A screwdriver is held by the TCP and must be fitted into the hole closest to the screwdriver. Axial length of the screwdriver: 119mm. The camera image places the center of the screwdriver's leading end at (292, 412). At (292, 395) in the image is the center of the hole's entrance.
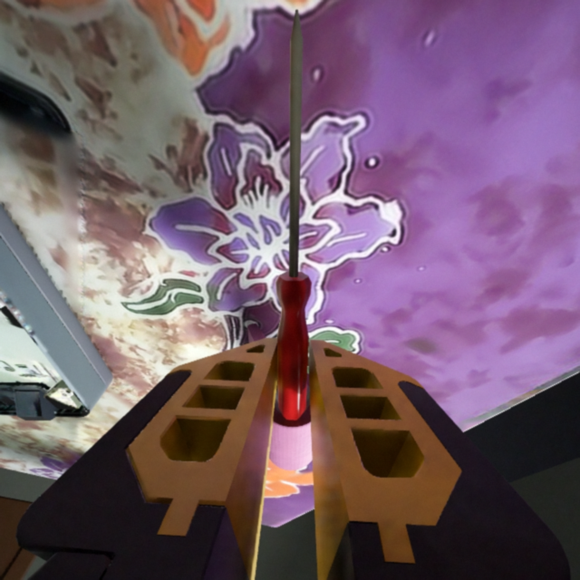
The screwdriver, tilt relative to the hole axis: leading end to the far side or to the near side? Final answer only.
Near side
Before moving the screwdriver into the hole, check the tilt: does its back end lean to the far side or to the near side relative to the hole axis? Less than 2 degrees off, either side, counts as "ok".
Far side
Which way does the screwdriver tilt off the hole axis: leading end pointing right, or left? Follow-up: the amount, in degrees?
0 degrees
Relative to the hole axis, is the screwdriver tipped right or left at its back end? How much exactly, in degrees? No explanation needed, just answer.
0 degrees
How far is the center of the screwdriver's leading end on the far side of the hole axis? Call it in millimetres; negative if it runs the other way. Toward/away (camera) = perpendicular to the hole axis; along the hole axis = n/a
-9.5
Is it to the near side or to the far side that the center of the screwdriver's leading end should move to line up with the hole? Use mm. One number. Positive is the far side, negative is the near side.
9.5
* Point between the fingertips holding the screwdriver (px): (293, 349)
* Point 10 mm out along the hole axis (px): (292, 381)
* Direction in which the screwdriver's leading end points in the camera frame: [-0.01, 0.92, 0.39]
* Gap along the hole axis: 2.6 mm
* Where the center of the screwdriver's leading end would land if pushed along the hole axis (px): (291, 416)
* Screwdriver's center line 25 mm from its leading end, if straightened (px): (292, 373)
